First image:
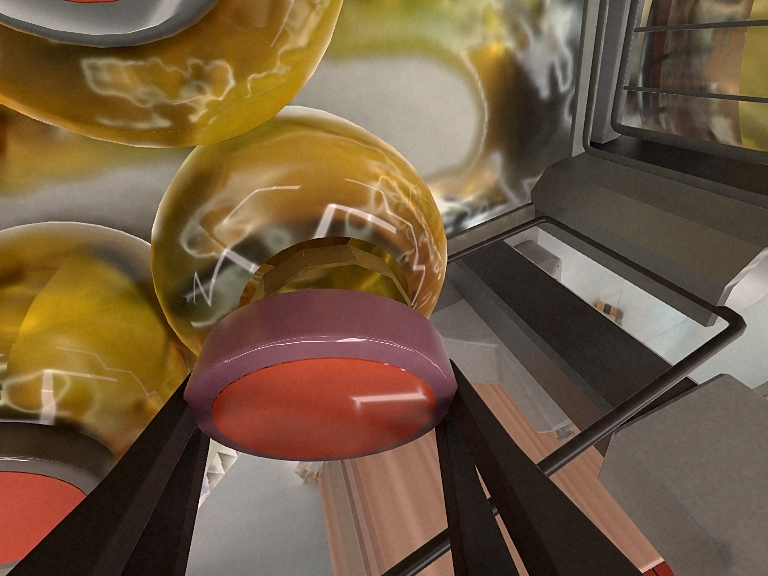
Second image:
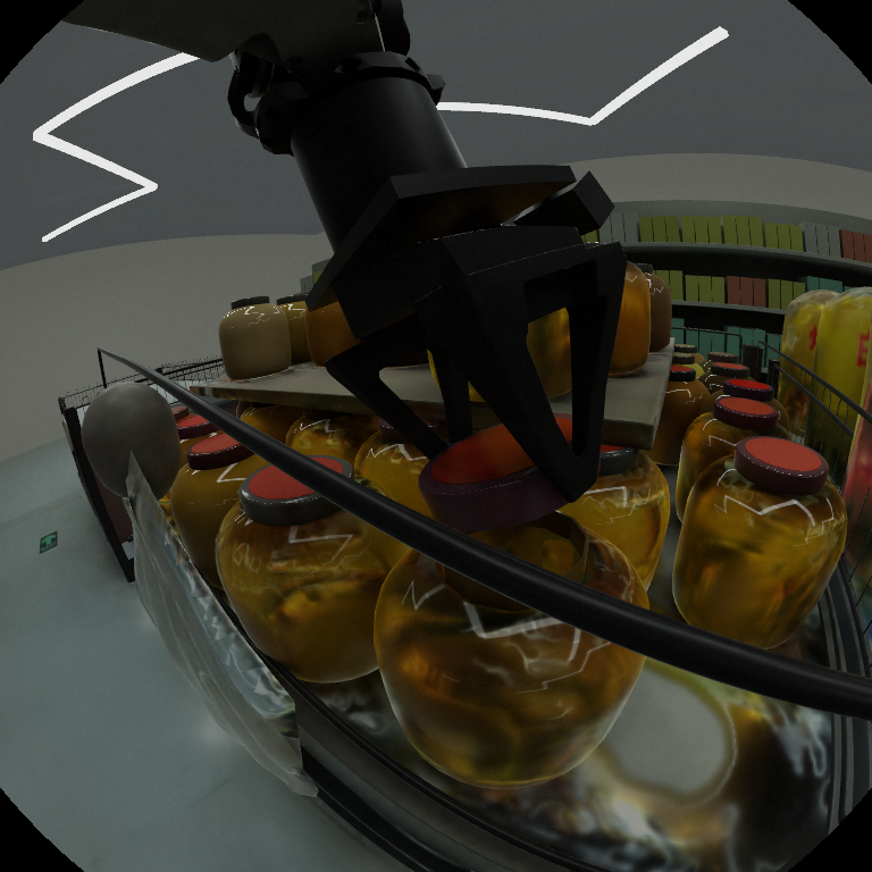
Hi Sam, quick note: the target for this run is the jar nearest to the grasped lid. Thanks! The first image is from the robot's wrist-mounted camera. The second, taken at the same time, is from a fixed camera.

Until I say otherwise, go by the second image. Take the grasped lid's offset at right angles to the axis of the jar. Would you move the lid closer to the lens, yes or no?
Yes
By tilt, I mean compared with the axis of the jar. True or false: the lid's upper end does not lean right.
true
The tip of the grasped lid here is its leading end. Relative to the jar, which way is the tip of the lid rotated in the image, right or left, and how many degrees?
Right, 15.8 degrees
